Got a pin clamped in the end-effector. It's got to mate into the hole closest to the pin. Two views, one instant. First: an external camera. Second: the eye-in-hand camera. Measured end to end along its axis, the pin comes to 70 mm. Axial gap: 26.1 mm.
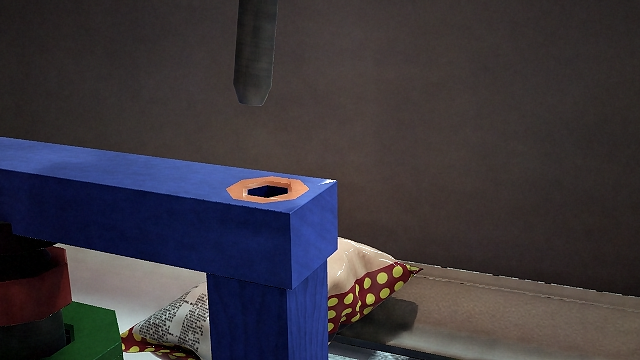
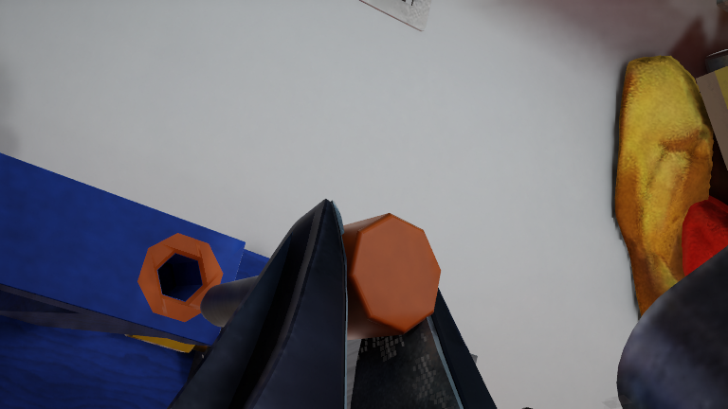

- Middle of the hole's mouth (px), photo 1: (267, 189)
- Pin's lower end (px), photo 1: (250, 104)
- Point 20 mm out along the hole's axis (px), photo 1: (265, 119)
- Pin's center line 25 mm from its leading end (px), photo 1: (258, 6)
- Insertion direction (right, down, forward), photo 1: [0.01, 0.95, 0.31]
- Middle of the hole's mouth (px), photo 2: (181, 277)
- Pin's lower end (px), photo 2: (212, 307)
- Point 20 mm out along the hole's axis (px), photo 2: (210, 275)
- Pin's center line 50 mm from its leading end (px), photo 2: (333, 284)
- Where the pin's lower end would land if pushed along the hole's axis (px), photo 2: (174, 307)
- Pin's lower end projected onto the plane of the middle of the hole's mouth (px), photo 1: (254, 197)
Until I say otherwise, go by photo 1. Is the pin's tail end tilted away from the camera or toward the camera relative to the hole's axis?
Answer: Away
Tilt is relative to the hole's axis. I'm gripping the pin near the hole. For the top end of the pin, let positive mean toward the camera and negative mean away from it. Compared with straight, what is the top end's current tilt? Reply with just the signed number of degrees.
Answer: -4
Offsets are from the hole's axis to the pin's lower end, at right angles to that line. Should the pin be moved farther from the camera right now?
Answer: Yes
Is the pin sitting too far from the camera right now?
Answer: No
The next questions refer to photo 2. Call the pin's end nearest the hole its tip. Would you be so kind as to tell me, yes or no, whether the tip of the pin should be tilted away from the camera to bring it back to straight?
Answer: Yes
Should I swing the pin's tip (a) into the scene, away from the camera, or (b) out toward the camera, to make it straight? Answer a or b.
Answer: a
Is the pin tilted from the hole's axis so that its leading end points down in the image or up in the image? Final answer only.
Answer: Down
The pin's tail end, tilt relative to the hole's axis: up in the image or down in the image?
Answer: Up
